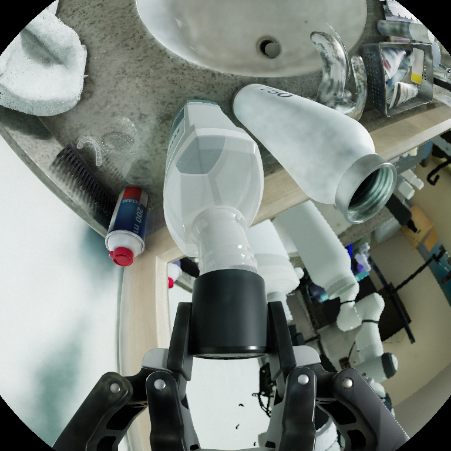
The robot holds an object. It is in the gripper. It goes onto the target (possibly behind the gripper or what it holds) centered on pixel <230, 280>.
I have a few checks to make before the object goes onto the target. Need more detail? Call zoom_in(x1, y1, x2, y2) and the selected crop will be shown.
zoom_in(170, 240, 320, 390)
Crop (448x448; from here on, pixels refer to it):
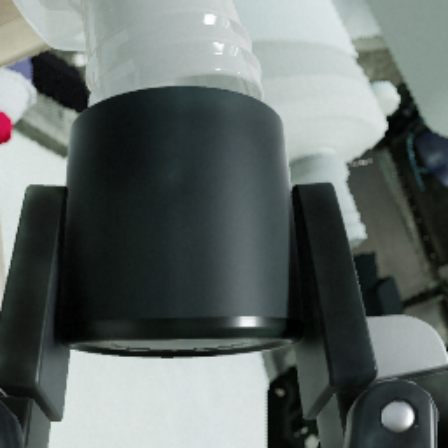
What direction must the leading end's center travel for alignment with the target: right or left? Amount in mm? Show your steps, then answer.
Leading end at (176, 138), target at (182, 119)
Gap along the axis ≈ 4.8 mm
Pushed straight on, it lands at (171, 117)
Its miss has a component of 9.9 px left
Scale that way ≈ 5.01 px/mm
Offset = 9.9 / 5.01 = 2.0 mm
Final answer: right, 2.0 mm
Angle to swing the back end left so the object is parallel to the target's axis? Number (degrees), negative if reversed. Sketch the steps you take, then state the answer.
Leading end at (176, 138)
30 mm back along its center line: (179, 290)
If it were straight, that would be at (213, 286)
The difference has a component of 33.7 px left
At about 5.85 px/mm, that's 33.7 / 5.85 = 5.8 mm
Its back end leans asin(5.8 / 30) = 11° that way, so its leading end points right
Final answer: -11
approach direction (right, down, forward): [-0.20, -0.70, 0.68]
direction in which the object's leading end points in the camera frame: [-0.01, -0.72, 0.69]
